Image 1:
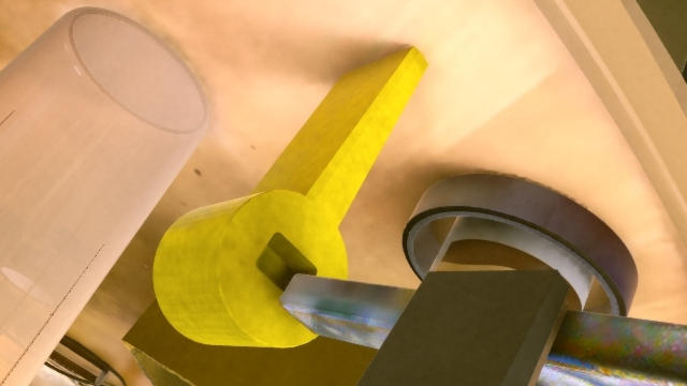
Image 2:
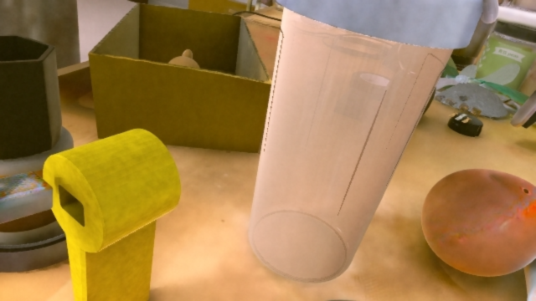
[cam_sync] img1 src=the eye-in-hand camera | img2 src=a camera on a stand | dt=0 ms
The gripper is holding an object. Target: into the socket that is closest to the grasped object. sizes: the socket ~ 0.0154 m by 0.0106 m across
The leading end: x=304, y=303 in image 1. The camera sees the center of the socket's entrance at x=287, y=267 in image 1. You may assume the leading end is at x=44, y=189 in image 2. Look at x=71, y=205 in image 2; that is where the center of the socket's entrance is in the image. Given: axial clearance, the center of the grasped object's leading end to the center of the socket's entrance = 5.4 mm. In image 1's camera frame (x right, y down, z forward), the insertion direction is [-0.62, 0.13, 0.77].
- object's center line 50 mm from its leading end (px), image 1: x=461, y=332
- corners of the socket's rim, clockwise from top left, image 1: x=277, y=229, x=319, y=270, x=297, y=305, x=253, y=264
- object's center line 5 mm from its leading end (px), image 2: x=28, y=193
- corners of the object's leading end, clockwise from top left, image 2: x=34, y=169, x=54, y=186, x=54, y=209, x=35, y=191
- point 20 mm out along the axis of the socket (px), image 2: x=8, y=232
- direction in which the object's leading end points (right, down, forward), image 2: [0.60, -0.19, 0.78]
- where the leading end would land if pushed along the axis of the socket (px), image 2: x=60, y=183
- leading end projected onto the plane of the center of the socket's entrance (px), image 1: x=290, y=304
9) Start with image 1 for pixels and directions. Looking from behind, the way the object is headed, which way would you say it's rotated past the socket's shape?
Counterclockwise.
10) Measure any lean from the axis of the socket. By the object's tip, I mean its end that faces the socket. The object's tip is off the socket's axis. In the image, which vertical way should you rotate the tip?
Down
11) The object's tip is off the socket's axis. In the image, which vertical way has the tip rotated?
Up
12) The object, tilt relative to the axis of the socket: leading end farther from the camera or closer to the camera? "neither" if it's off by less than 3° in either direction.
neither
